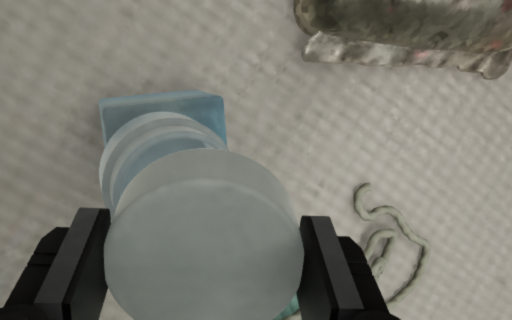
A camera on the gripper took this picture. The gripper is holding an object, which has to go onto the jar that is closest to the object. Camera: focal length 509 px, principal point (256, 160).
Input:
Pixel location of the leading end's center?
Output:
(206, 228)
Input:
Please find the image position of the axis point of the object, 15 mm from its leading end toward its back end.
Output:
(205, 261)
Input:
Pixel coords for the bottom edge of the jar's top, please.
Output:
(183, 259)
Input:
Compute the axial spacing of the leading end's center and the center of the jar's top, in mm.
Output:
34.1 mm
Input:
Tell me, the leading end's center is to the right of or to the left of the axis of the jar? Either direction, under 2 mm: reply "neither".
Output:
neither
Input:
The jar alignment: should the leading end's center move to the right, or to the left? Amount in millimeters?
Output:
Left, 0.6 mm
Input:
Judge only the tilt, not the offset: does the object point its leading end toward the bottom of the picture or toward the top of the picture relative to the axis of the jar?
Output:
Up
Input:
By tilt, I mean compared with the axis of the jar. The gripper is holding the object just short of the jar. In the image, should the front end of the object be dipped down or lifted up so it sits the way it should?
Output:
down
